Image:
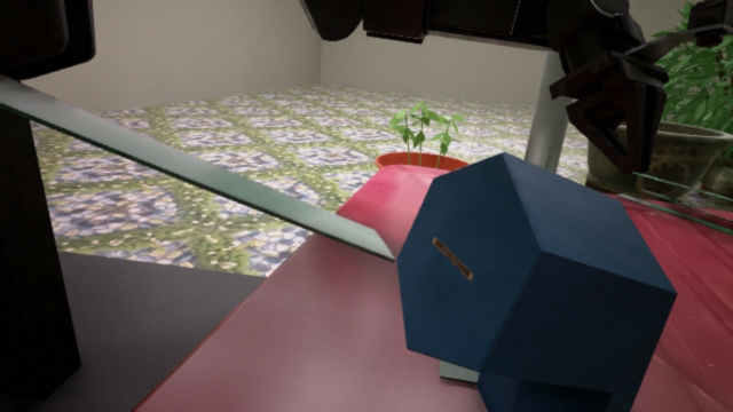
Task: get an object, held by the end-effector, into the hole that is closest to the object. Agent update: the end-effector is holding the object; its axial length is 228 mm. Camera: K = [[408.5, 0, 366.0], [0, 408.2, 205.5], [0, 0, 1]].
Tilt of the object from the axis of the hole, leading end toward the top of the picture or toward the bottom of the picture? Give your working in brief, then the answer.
Leading end at [386, 246]
50 mm back along its center line: [156, 150]
If it were straight, that would be at [141, 179]
The difference has a component of 33.0 px toward the top of the picture
At about 5.5 px/mm, that's 33.0 / 5.5 = 6.0 mm
Its back end leans asin(6.0 / 50) = 7° that way, so its leading end points toward the bottom of the picture
Final answer: Down
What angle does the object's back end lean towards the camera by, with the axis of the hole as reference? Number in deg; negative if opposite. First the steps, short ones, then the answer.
If it were straight, the object would be seen about 64° from end-on
It's seen about 68° from end-on
Its back end leans 68 - 64 = 4° further from the camera, so its leading end points nearer to the camera
Final answer: -4
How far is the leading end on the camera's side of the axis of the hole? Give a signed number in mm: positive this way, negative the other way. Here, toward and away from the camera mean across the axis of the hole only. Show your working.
Leading end at [386, 246], hole at [451, 256]
Gap along the axis ≈ 17.1 mm
Pushed straight in, it lands at [448, 263]
Its miss has a component of 0.9 px further from the camera
Scale that way ≈ 2.48 px/mm
Offset = 0.9 / 2.48 = 0.4 mm
Final answer: -0.4
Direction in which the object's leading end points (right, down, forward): [0.87, 0.39, 0.30]
